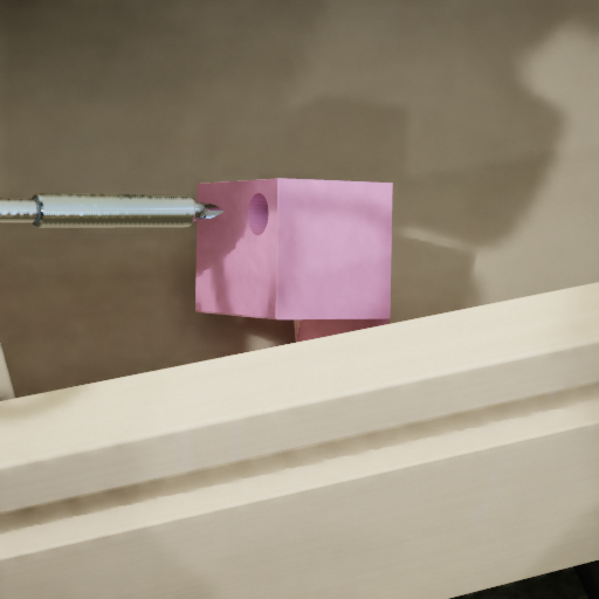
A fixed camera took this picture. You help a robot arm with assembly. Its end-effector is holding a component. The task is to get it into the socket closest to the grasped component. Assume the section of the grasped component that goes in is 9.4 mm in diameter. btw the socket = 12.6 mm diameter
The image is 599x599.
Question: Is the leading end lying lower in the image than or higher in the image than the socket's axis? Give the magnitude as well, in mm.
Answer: higher, 0.7 mm
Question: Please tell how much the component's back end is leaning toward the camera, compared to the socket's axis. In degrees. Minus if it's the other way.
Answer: 1
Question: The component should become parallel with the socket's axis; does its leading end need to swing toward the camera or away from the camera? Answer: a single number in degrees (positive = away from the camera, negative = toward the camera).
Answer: -1
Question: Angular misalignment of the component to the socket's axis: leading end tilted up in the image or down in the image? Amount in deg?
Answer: up, 1 degree
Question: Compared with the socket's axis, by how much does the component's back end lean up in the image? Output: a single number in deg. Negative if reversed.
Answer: -1
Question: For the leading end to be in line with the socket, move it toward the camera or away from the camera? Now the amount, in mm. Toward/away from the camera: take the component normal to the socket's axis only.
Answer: away, 2.9 mm
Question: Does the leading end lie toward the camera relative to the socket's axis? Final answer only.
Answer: yes
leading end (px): [222, 210]
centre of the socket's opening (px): [258, 214]
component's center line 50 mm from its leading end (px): [62, 210]
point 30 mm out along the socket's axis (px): [166, 211]
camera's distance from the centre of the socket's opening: 47.3 cm
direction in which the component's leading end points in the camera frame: [0.86, -0.03, 0.51]
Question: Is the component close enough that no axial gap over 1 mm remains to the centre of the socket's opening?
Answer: no
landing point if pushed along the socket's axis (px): [263, 212]
